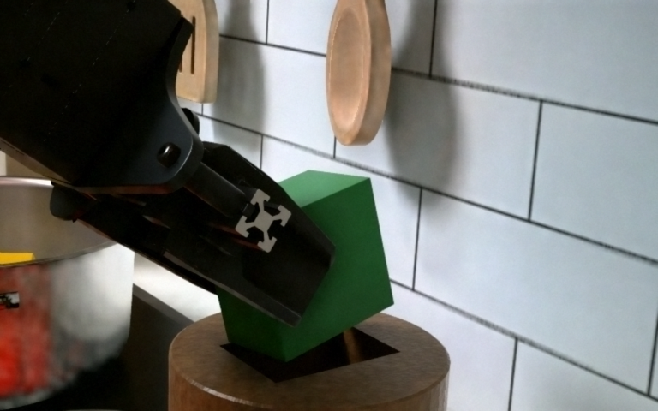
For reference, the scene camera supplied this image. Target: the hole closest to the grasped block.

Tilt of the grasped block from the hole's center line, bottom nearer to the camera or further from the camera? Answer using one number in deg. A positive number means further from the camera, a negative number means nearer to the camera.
3
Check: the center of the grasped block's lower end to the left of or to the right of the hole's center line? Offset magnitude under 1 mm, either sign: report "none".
none
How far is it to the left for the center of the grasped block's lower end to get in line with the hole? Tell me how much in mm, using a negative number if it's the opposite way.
0.1
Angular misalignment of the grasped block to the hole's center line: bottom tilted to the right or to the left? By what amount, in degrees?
right, 13 degrees
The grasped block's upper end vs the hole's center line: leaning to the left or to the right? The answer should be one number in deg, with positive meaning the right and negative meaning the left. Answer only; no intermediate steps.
-13
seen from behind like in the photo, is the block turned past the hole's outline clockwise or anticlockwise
anticlockwise
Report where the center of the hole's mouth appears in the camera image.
(310, 348)
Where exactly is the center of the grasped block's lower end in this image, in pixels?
(311, 323)
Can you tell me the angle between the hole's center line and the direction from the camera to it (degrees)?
68 degrees
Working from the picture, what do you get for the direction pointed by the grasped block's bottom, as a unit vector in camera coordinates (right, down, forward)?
[0.19, 0.94, 0.29]
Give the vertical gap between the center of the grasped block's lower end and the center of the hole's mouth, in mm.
7.4 mm
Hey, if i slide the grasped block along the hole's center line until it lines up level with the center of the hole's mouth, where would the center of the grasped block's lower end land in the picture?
(310, 348)
